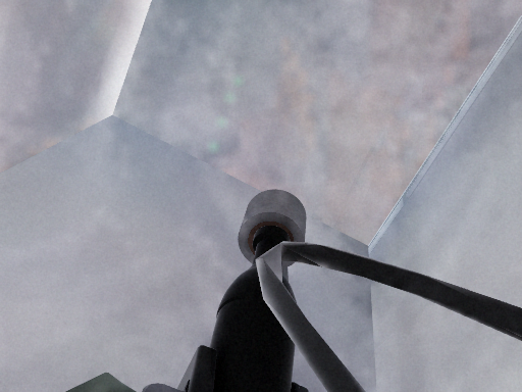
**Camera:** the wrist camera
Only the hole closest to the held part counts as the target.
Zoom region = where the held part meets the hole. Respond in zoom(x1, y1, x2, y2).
zoom(150, 160, 340, 350)
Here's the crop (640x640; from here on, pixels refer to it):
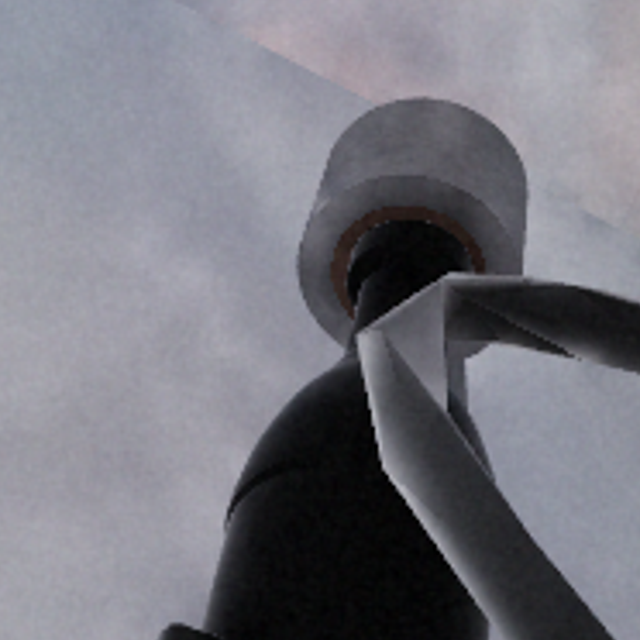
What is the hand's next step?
Swing the held part's tail end 13° toward the viewer, pivoting on its leading end. Shift the held part 4.5 mm away from the viewer. Then guide it straight in.
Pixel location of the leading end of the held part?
(412, 262)
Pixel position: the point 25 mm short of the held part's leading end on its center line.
(389, 392)
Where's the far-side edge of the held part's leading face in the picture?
(403, 306)
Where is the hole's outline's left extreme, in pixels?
(346, 262)
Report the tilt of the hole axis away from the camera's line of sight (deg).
29°
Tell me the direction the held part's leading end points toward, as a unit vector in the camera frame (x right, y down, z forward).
[0.14, -0.59, 0.80]
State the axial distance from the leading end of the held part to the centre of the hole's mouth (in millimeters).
4.2 mm
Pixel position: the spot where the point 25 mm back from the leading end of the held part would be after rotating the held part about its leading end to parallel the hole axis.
(393, 358)
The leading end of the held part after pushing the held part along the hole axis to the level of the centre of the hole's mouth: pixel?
(415, 247)
